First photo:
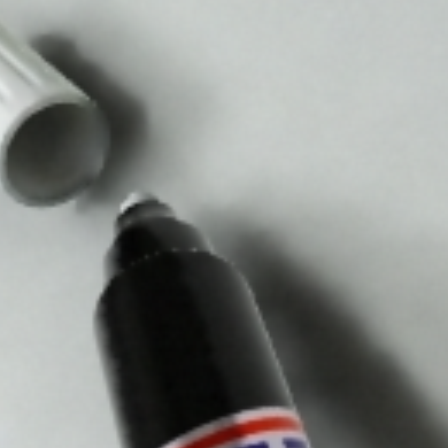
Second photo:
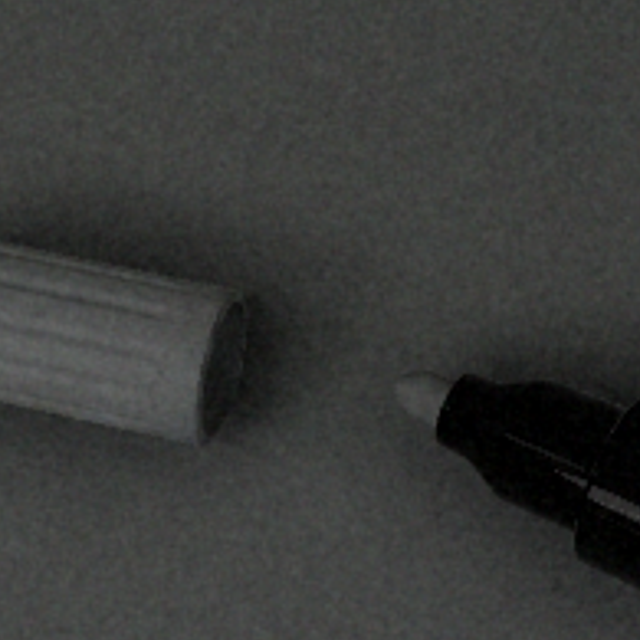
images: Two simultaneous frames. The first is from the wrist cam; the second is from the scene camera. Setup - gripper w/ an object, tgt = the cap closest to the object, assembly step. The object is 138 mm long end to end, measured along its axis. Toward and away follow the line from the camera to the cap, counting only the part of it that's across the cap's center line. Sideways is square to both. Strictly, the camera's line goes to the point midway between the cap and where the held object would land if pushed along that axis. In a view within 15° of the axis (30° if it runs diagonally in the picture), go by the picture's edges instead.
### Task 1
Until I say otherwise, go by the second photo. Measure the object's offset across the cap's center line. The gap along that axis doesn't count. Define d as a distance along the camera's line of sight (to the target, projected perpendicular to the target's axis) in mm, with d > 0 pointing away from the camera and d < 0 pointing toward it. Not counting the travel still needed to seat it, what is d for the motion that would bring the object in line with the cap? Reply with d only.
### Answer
-1.6

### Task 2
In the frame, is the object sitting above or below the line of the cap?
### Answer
Above

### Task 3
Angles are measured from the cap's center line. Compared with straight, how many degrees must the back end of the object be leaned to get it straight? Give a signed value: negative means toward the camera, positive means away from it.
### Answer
+16°

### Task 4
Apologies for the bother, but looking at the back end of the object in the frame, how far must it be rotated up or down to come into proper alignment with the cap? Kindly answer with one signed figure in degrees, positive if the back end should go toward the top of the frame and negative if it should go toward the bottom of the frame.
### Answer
+10°

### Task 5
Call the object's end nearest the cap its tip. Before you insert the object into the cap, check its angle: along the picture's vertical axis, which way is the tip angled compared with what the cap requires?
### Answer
Up
